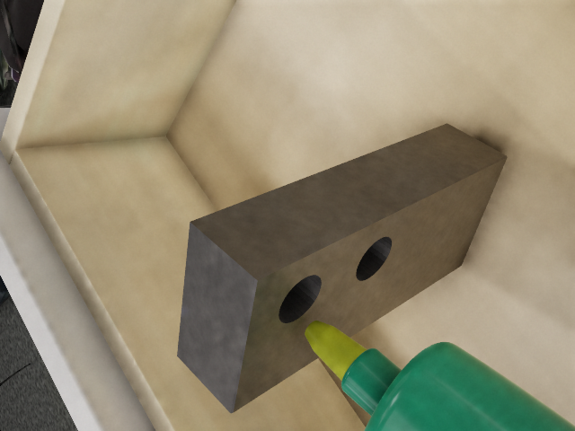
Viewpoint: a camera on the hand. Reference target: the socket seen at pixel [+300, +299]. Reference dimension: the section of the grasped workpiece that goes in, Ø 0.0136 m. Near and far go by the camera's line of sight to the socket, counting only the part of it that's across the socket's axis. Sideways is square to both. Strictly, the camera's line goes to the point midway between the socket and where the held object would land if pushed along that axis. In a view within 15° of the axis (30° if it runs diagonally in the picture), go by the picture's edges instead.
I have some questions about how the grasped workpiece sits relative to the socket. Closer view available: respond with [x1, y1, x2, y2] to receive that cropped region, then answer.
[230, 181, 480, 431]
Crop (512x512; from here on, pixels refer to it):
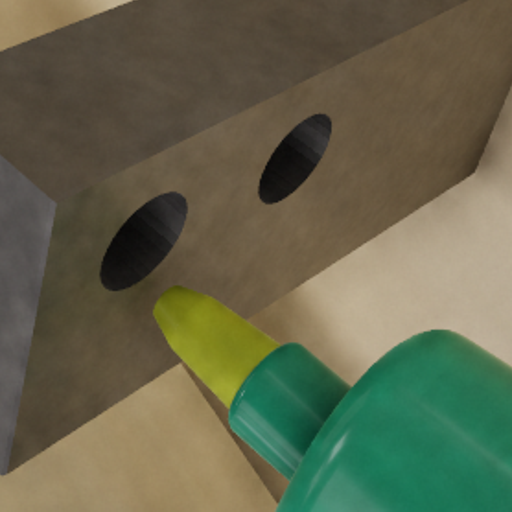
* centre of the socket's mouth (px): [144, 242]
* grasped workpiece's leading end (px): [165, 299]
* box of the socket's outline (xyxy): [100, 192, 187, 291]
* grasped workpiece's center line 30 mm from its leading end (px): [344, 454]
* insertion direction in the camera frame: [-0.68, -0.52, 0.52]
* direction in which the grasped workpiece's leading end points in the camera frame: [-0.69, -0.53, 0.49]
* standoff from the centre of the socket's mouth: 0.2 cm
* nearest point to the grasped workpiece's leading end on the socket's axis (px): [158, 253]
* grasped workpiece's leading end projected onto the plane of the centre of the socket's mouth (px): [152, 288]
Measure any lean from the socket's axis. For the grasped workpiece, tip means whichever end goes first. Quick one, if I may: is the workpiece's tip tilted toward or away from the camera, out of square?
Toward
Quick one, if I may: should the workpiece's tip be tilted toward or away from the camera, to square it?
Away
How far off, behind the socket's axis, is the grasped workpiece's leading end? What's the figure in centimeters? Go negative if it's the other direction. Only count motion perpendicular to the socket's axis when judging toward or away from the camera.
1.1
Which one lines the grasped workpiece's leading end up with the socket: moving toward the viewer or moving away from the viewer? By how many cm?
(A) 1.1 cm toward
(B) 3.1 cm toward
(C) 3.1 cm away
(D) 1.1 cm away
A
